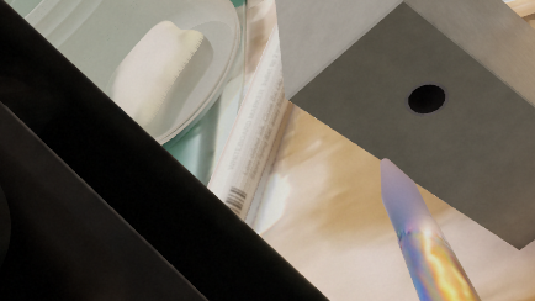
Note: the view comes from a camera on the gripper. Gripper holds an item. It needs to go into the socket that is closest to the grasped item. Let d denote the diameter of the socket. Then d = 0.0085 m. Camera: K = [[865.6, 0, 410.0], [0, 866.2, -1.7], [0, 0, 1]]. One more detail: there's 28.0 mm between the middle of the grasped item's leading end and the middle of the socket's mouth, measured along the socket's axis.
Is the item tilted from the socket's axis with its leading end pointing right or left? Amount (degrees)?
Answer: left, 8 degrees

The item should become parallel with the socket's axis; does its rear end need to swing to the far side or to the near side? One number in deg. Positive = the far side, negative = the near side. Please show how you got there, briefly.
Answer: Leading end at [385, 163]
30 mm back along its center line: [433, 265]
If it were straight, that would be at [415, 296]
The difference has a component of 21.3 px to the near side
At about 3.9 px/mm, that's 21.3 / 3.9 = 5.5 mm
Its rear end leans asin(5.5 / 30) = 11° that way, so its leading end points to the far side
Answer: 11

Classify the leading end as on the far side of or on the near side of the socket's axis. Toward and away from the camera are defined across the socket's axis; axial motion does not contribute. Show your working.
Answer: Leading end at [385, 163], socket at [426, 99]
Gap along the axis ≈ 28.0 mm
Pushed straight in, it lands at [363, 69]
Its miss has a component of 45.3 px to the near side
Scale that way ≈ 3.44 px/mm
Offset = 45.3 / 3.44 = 13.2 mm
Answer: near side

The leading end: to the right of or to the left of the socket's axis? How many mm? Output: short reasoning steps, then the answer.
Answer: Leading end at [385, 163], socket at [426, 99]
Gap along the axis ≈ 28.0 mm
Pushed straight in, it lands at [363, 69]
Its miss has a component of 53.0 px left
Scale that way ≈ 4.57 px/mm
Offset = 53.0 / 4.57 = 11.6 mm
Answer: left, 11.6 mm
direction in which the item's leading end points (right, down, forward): [-0.28, -0.37, 0.89]
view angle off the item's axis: 36 degrees
